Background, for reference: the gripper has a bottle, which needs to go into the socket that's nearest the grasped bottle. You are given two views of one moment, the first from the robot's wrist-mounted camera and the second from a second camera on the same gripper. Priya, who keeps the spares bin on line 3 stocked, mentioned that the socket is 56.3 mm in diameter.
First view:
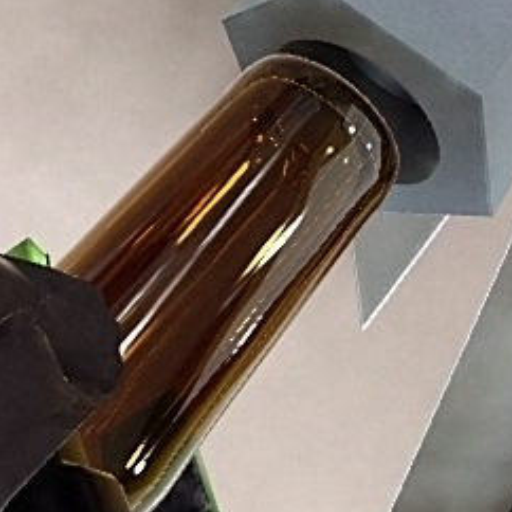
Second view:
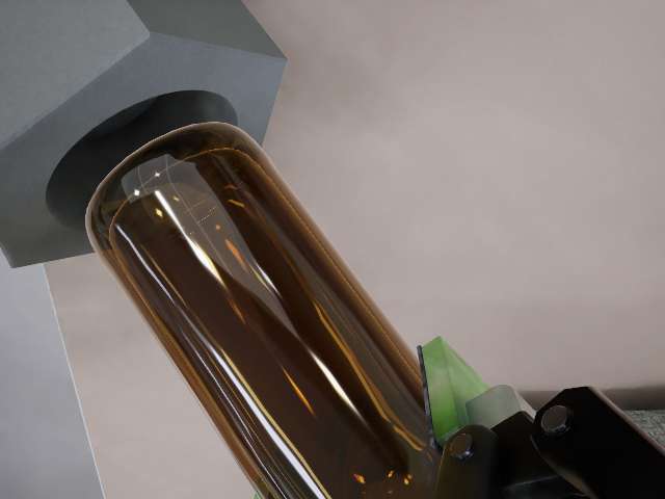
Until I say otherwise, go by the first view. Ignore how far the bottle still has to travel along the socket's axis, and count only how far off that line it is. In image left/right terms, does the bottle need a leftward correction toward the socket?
No

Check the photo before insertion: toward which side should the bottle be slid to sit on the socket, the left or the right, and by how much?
The right, 5 mm

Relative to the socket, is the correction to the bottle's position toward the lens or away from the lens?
Toward the lens

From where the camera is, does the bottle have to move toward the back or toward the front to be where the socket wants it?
front

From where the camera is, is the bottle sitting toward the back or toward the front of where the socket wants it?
back

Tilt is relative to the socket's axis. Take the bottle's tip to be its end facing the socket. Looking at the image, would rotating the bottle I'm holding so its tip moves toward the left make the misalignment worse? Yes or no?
No

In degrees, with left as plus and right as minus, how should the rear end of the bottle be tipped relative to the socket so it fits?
-2°

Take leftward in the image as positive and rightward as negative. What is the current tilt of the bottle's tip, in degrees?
-2°

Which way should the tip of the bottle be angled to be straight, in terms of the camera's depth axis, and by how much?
Away from the camera, 2°
